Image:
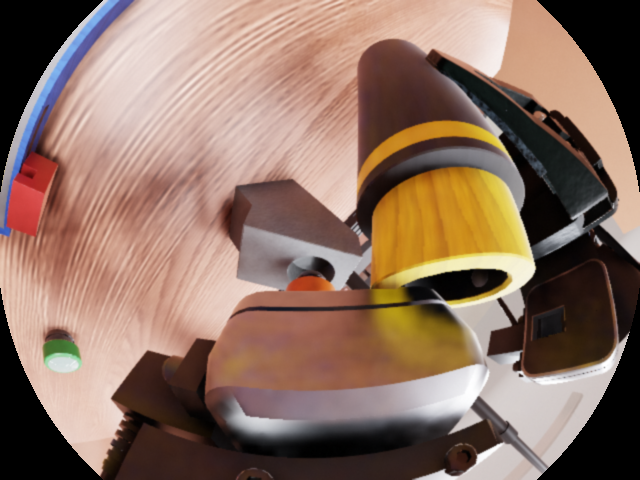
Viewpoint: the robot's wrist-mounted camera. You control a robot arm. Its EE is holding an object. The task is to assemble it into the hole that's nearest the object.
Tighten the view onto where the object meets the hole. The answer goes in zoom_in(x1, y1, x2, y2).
zoom_in(250, 230, 350, 330)
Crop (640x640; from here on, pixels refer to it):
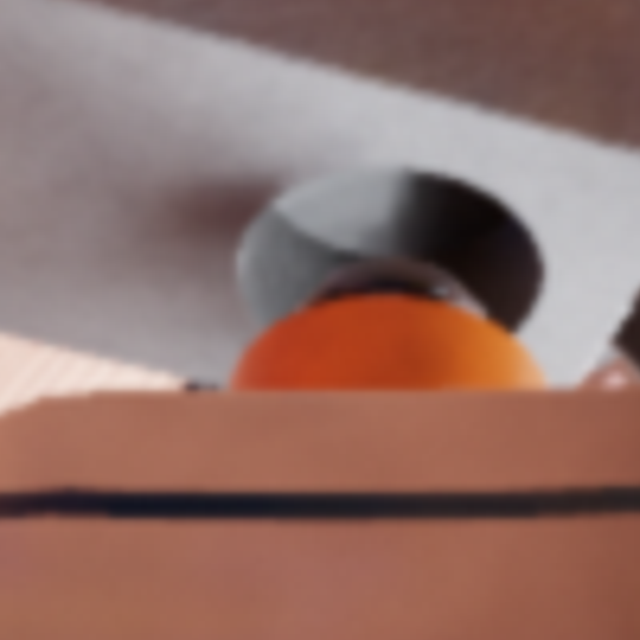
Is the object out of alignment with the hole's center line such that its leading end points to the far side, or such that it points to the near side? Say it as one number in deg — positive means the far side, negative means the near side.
6
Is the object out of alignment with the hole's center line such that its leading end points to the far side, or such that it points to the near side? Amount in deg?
far side, 6°
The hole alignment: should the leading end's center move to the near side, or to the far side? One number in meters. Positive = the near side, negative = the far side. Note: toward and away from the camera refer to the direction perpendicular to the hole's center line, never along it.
0.000
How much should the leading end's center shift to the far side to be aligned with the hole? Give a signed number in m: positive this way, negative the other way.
0.000
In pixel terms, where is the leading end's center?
(389, 319)
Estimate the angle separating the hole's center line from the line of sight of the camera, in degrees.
48°
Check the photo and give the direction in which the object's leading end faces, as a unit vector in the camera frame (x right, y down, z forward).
[-0.02, -0.55, 0.84]
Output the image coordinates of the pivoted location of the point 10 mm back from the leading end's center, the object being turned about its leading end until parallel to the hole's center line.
(387, 394)
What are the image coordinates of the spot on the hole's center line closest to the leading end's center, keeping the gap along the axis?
(388, 318)
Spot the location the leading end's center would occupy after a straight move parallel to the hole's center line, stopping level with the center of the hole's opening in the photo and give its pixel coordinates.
(391, 279)
